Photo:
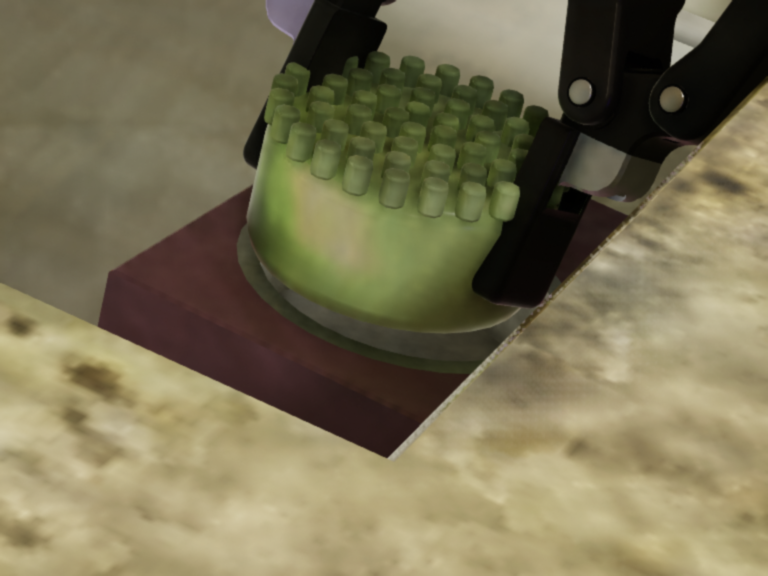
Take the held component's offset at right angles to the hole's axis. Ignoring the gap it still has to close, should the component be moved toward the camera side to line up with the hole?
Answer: No
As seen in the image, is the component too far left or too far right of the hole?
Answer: Too far left
